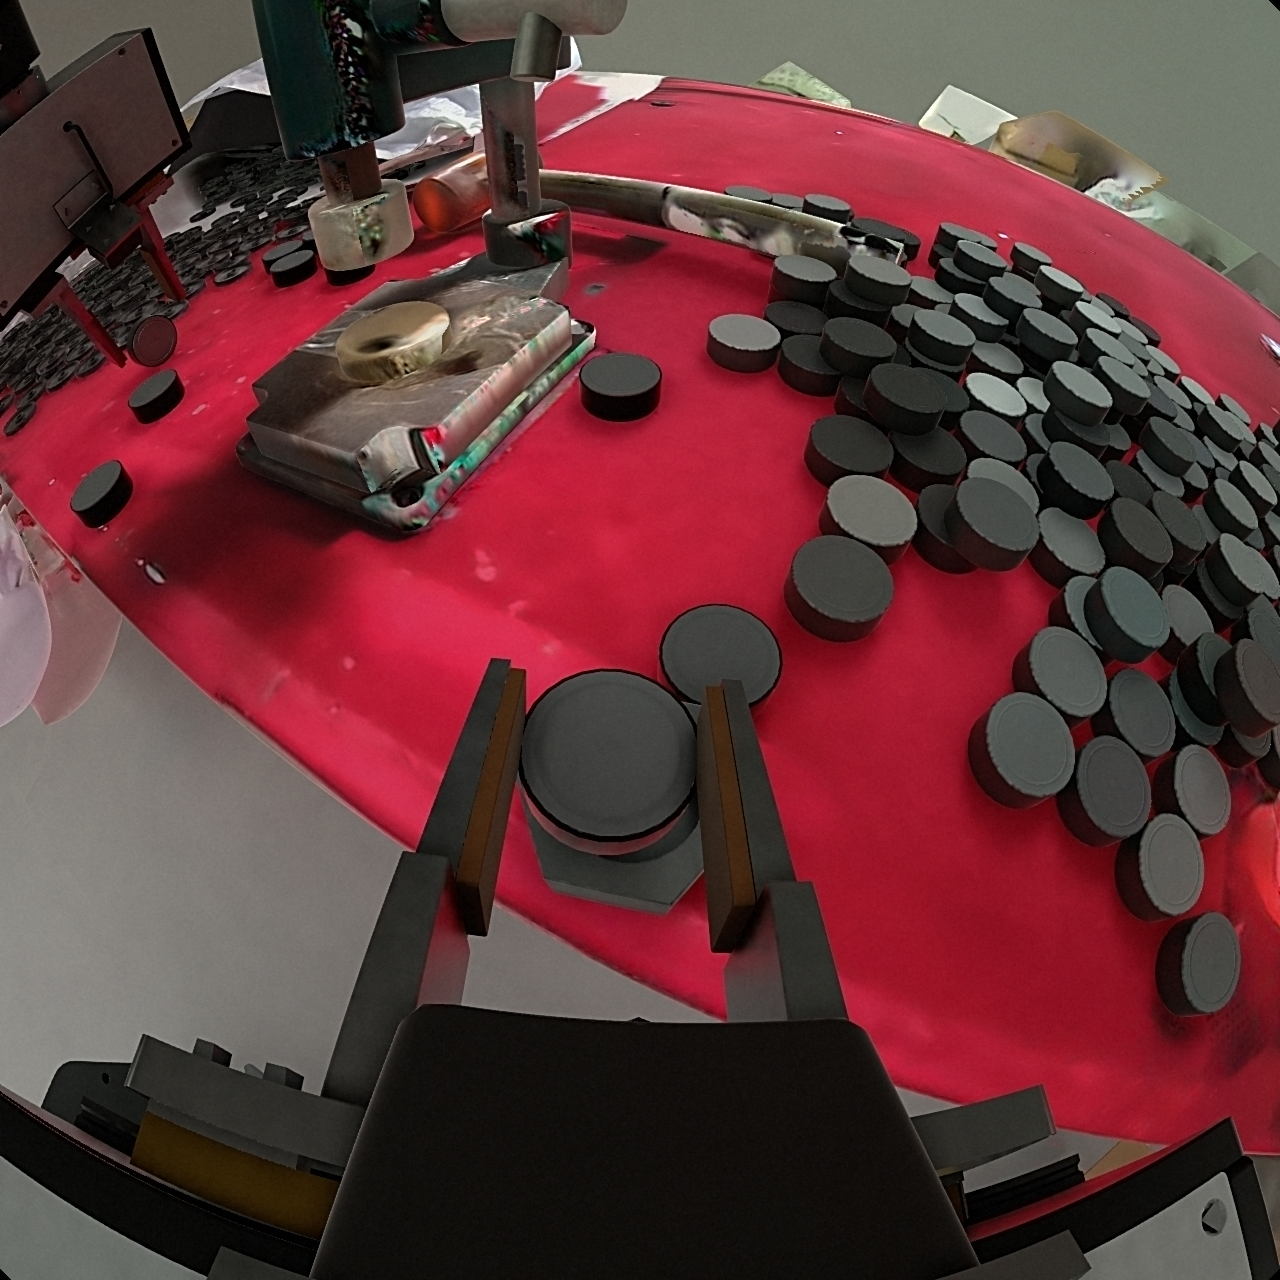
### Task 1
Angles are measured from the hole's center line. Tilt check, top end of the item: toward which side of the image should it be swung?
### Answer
Left
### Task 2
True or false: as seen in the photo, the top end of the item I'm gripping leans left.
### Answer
False
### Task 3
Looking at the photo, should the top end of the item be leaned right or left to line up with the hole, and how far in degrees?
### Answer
Left, 4.3°
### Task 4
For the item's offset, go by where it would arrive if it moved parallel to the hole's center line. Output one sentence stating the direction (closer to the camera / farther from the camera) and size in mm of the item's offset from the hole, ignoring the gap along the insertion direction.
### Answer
The item is 2.7 mm closer to the camera.
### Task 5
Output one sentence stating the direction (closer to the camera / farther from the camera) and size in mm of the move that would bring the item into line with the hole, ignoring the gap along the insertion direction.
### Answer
Move it 2.7 mm farther from the camera.
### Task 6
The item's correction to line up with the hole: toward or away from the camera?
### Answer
Away
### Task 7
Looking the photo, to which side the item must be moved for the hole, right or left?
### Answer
Right
